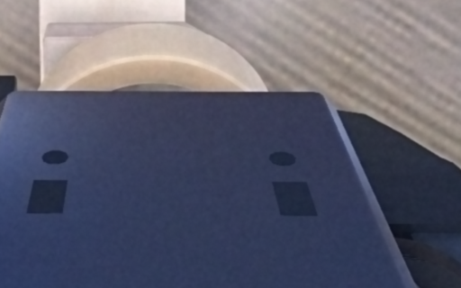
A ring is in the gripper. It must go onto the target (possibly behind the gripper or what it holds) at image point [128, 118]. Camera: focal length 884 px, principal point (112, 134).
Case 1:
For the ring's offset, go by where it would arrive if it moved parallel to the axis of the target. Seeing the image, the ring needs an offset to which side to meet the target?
The left
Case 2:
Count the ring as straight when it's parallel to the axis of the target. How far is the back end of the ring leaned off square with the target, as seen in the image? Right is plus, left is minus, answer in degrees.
-5°
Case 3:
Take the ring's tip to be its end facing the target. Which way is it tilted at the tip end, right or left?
right
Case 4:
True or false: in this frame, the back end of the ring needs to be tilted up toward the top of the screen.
True
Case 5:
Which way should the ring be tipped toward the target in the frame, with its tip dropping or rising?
dropping
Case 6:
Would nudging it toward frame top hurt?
No
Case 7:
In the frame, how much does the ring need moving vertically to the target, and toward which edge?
3 mm, toward the top edge
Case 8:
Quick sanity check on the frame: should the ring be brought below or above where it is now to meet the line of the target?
Above
